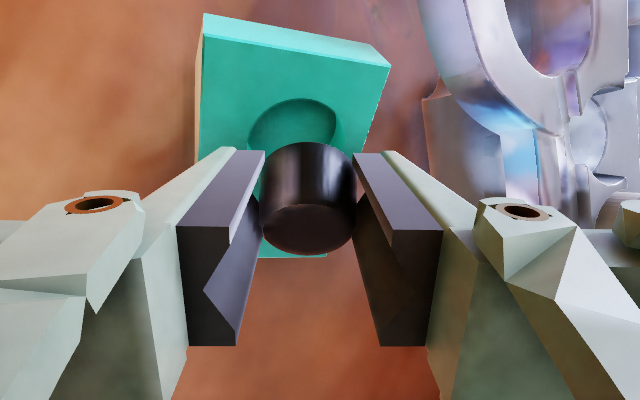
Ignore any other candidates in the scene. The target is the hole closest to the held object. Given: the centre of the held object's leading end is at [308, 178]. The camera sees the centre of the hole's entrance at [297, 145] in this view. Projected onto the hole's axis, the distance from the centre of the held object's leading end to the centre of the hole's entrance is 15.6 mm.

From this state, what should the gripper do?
Swing the held object's back end 13.6° right and 6.4° closer to the camera, pivoting on its leading end. Shift the held object 2.1 mm closer to the camera. Then guide it straight in.
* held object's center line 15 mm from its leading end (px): [307, 218]
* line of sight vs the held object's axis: 46.0°
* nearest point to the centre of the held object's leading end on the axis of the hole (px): [306, 172]
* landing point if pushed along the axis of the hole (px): [298, 150]
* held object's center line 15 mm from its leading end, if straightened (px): [319, 211]
